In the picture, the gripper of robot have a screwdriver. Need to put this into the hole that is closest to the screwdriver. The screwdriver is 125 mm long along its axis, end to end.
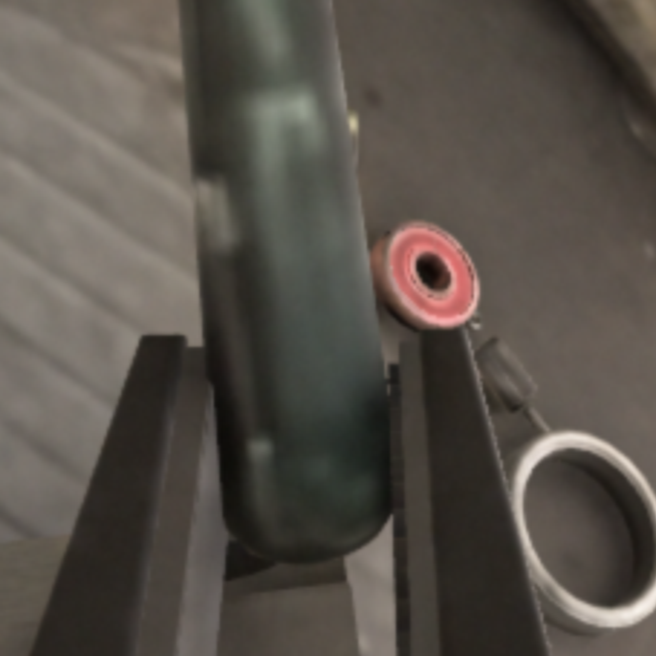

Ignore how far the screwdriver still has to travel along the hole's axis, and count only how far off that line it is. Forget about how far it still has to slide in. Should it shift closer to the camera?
No
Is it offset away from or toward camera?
Toward
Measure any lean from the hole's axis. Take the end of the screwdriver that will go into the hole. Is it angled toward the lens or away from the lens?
Away from the lens
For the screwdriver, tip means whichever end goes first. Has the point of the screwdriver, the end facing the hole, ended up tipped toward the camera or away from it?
Away from it
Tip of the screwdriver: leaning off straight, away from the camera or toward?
Away
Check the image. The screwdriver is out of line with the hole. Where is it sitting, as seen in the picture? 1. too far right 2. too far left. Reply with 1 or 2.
1
